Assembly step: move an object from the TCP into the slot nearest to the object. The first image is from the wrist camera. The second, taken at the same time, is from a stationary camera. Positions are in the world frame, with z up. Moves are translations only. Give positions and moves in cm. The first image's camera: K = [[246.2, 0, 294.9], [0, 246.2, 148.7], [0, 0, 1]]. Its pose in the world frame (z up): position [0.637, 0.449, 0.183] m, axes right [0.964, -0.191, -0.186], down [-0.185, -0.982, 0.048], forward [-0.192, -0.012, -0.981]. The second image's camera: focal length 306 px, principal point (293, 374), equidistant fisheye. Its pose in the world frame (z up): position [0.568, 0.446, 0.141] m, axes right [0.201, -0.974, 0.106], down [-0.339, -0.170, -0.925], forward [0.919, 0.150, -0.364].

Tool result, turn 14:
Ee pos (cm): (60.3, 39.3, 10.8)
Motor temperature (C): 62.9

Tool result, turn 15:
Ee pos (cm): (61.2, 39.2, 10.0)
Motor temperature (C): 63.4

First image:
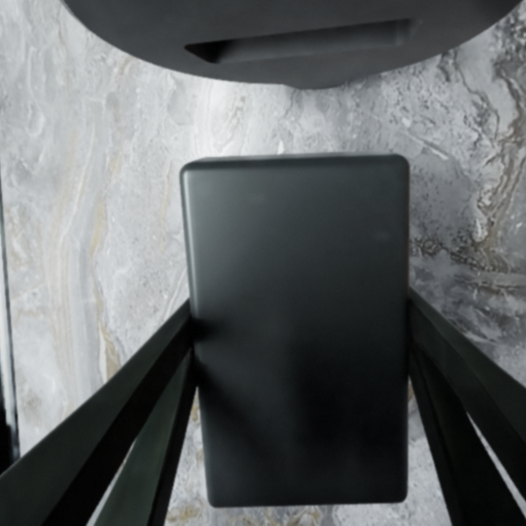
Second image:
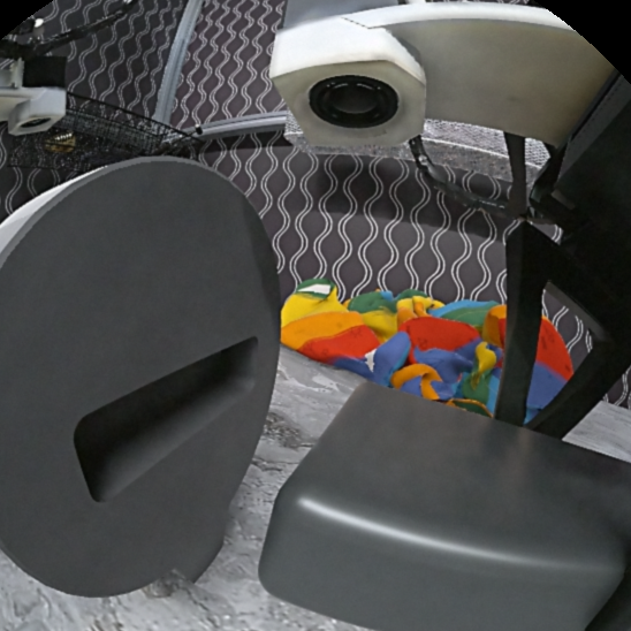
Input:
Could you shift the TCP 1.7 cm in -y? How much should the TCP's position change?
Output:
(0.0, -1.7, 0.0)

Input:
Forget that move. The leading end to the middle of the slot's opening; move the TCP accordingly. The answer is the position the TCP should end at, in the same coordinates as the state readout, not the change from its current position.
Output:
(62.0, 42.6, 10.0)
